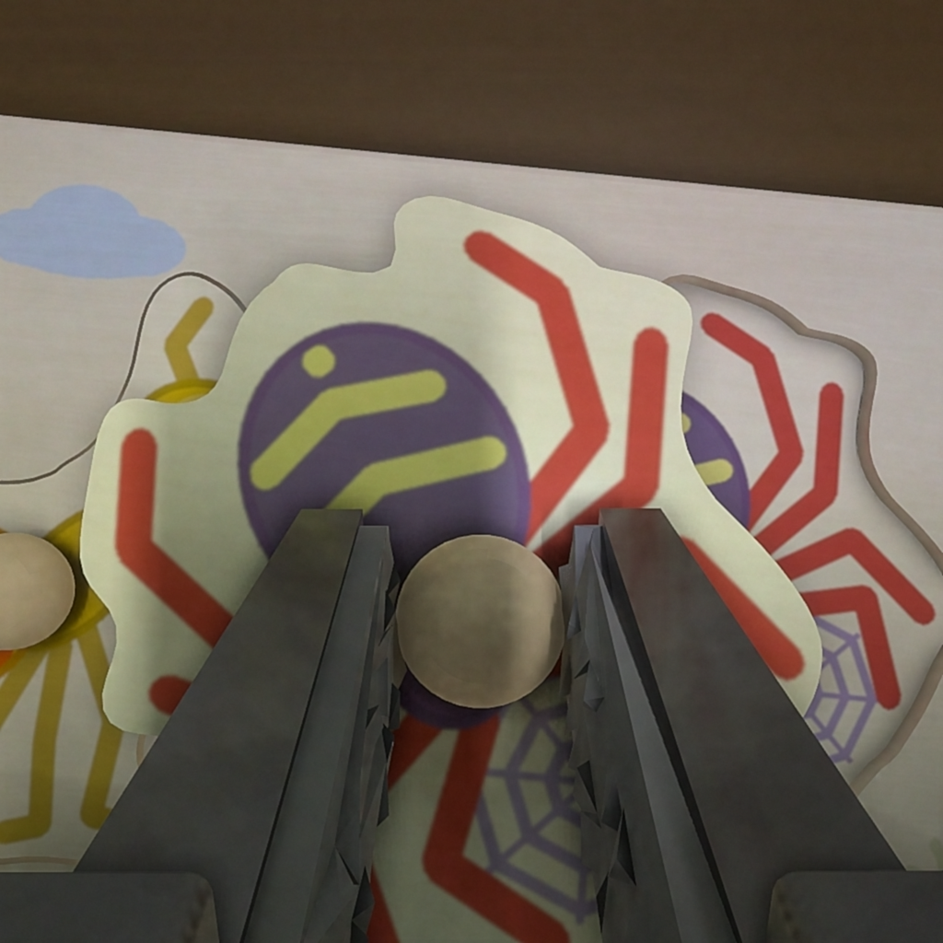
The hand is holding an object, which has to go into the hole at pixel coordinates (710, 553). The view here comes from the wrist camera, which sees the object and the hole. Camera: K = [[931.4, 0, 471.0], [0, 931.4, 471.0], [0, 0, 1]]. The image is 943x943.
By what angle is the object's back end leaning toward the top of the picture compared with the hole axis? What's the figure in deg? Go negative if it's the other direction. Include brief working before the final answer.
Leading end at x=458, y=575
10 mm back along its center line: x=457, y=569
If it were straight, that would be at x=458, y=577
The difference has a component of 8.7 px toward the top of the picture
At about 13.36 px/mm, that's 8.7 / 13.36 = 0.7 mm
Its back end leans asin(0.7 / 10) = 4° that way, so its leading end points toward the bottom of the picture
Final answer: 4
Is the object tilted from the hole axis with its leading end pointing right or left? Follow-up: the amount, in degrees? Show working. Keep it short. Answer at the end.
Leading end at x=458, y=575
10 mm back along its center line: x=457, y=569
If it were straight, that would be at x=458, y=577
The difference has a component of 0.6 px left
At about 13.28 px/mm, that's 0.6 / 13.28 = 0.0 mm
Its back end leans asin(0.0 / 10) = 0° that way
Final answer: 0 deg
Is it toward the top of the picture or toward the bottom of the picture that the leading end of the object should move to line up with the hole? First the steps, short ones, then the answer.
Leading end at x=458, y=575, hole at x=710, y=553
Gap along the axis ≈ 29.4 mm
Pushed straight in, it lands at x=458, y=570
Its miss has a component of 17.0 px toward the bottom of the picture
Scale that way ≈ 8.54 px/mm
Offset = 17.0 / 8.54 = 2.0 mm
Final answer: up
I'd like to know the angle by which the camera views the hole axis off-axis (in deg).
15 deg
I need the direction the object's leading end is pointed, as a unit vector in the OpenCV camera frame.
[-0.01, 0.16, 0.99]
